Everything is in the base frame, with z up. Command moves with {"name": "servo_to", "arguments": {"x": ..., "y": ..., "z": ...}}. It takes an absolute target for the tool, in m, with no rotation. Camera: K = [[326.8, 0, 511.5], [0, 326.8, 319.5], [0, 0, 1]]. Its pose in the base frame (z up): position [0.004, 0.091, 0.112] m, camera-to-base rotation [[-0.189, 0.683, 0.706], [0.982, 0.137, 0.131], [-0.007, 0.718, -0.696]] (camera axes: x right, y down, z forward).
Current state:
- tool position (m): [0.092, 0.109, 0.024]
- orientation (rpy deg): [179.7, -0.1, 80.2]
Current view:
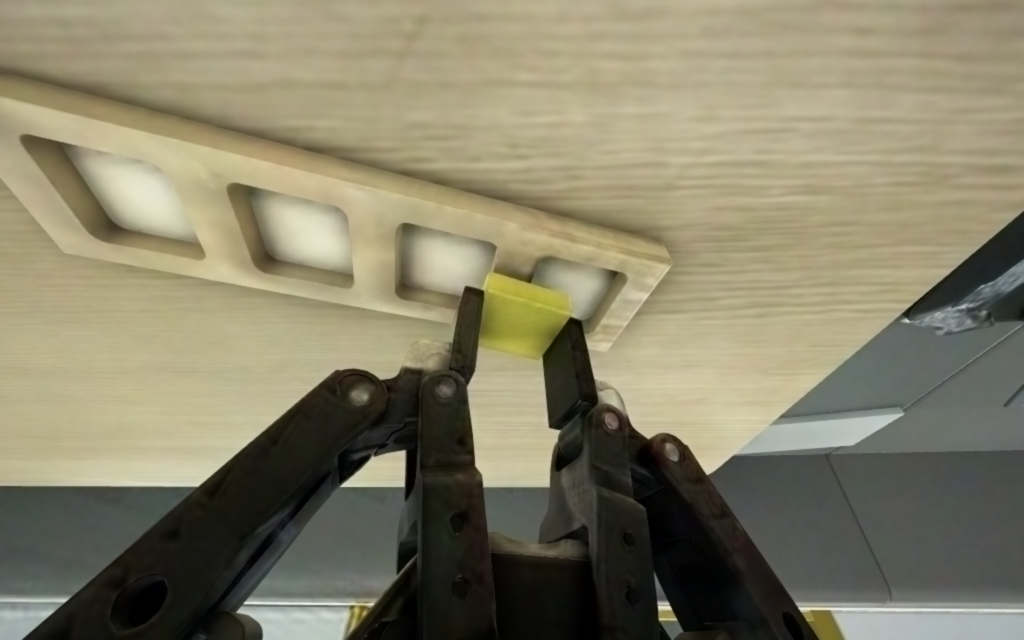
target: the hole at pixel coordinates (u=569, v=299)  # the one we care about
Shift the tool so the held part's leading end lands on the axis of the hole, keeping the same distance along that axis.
{"name": "servo_to", "arguments": {"x": 0.088, "y": 0.130, "z": 0.024}}
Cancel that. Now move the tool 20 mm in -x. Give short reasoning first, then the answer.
Now at [0.092, 0.109, 0.024]
Move by [-0.020, 0.000, 0.000]
x: 0.092 - 0.020 = 0.072
y: 0.109 + 0.000 = 0.109
z: 0.024 + 0.000 = 0.024
=> {"name": "servo_to", "arguments": {"x": 0.072, "y": 0.109, "z": 0.024}}
